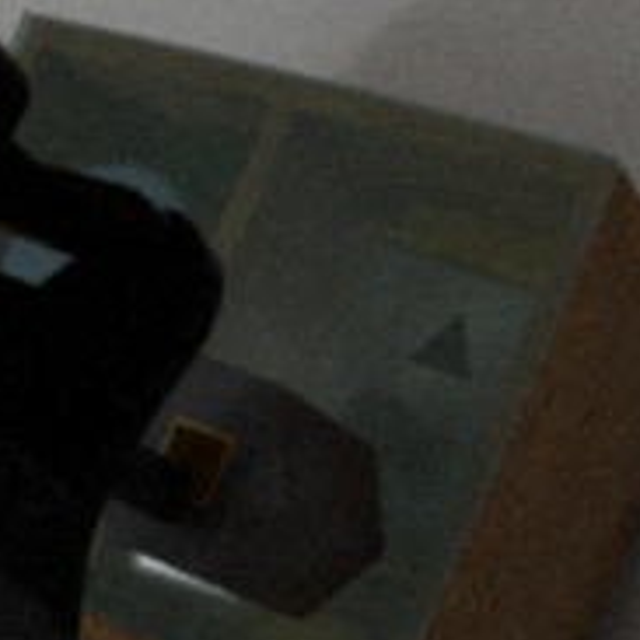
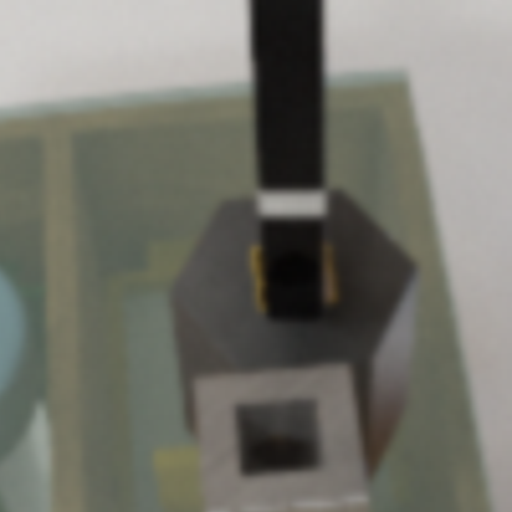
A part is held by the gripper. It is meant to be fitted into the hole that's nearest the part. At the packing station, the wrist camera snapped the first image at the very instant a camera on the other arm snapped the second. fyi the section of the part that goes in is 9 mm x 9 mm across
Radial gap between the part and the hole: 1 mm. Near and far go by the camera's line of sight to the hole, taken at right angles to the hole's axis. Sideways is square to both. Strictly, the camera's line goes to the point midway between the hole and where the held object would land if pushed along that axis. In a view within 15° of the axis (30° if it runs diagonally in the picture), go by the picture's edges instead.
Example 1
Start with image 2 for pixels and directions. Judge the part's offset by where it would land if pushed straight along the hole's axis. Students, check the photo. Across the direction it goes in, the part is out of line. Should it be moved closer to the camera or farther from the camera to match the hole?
Farther

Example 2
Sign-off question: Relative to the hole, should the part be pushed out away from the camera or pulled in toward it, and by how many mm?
Out away from the camera, 5.9 mm

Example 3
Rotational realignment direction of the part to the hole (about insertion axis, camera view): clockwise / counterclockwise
counterclockwise

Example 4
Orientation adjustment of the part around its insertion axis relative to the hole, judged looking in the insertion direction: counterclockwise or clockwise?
counterclockwise
